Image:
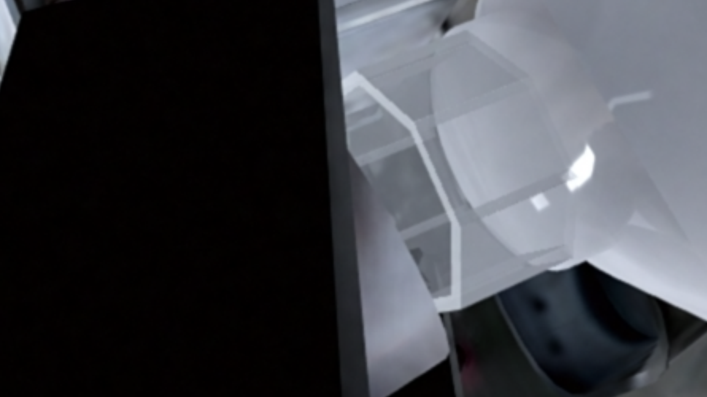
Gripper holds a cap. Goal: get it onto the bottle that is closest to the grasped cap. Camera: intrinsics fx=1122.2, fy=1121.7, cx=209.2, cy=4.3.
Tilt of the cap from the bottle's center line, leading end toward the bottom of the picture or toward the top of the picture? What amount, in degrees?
8 degrees up
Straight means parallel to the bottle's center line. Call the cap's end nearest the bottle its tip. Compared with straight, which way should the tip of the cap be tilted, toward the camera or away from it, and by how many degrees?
Away from the camera, 13°
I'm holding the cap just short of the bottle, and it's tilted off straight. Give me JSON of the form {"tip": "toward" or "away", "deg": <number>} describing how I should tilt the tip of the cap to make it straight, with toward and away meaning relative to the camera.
{"tip": "away", "deg": 13}
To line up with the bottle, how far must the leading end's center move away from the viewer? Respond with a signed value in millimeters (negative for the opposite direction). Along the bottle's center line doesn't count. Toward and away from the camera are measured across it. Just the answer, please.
4
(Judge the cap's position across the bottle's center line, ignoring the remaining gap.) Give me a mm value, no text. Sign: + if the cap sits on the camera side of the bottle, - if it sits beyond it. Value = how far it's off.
4
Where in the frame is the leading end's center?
[353, 208]
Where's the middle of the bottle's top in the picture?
[387, 194]
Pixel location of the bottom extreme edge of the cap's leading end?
[442, 357]
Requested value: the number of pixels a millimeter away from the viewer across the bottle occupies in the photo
3.9
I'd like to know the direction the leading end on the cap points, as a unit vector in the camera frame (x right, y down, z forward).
[0.87, -0.48, 0.12]
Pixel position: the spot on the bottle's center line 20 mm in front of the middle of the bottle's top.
[207, 268]
